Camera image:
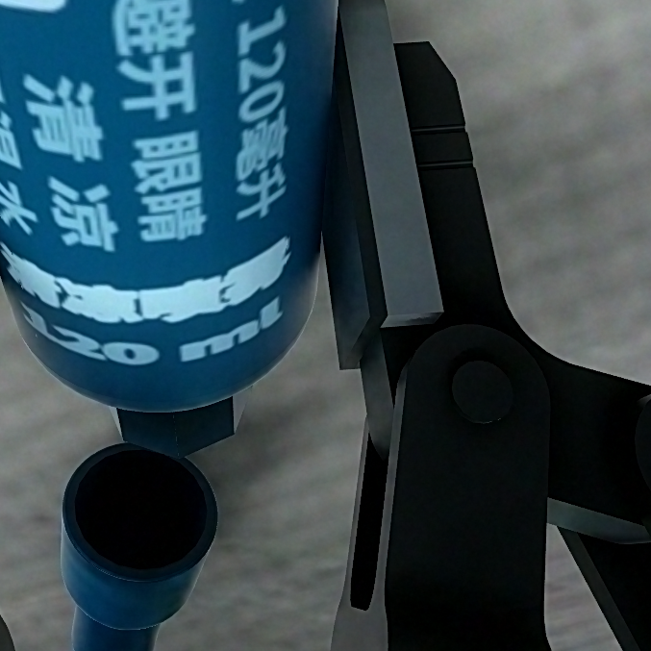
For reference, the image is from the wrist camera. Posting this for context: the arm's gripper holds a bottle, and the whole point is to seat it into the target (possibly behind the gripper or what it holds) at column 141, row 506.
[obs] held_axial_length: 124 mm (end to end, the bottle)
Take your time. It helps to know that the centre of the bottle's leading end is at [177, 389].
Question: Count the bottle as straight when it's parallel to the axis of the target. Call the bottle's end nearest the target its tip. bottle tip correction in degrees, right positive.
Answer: -11
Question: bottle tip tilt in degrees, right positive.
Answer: 11
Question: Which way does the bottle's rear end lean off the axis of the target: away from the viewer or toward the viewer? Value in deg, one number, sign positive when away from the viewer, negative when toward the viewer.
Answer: -11
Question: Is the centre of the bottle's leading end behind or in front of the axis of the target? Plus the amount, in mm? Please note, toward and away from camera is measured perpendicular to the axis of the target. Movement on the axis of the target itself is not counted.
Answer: In front, 5.3 mm
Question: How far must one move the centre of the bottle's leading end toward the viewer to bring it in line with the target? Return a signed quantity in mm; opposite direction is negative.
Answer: -5.3
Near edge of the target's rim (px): [127, 568]
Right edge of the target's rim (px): [206, 520]
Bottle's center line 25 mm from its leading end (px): [165, 283]
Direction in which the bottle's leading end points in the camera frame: [0.05, 0.73, 0.68]
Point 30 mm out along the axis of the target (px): [165, 393]
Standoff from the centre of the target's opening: 37.5 mm
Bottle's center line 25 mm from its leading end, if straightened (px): [205, 263]
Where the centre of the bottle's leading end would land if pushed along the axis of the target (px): [145, 534]
